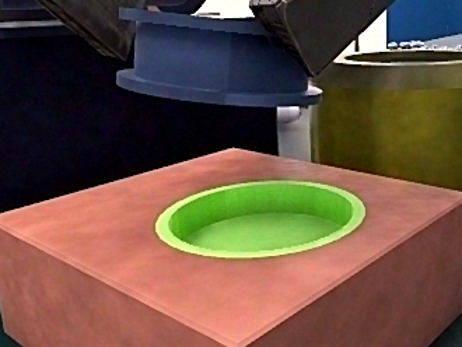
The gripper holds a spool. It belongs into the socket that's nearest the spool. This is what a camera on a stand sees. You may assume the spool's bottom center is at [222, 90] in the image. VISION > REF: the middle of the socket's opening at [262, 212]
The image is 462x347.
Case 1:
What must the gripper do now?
Swing the spool's top 8.4° left, pivoting on its bottom. Shift the spool 6.8 mm right and 10.3 mm away from the camera. Then slide it straight in.
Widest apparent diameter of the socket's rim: 186 px
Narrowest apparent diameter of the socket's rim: 66 px
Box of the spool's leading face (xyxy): [117, 77, 320, 107]
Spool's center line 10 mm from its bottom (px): [226, 41]
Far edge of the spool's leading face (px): [224, 80]
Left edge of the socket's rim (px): [168, 220]
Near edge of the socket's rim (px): [268, 250]
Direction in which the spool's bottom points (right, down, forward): [-0.11, 0.98, 0.19]
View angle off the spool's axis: 83.2°
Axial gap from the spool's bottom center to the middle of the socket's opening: 31.1 mm
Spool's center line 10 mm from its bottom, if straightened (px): [218, 40]
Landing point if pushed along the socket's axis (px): [233, 231]
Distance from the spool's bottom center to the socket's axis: 12.3 mm
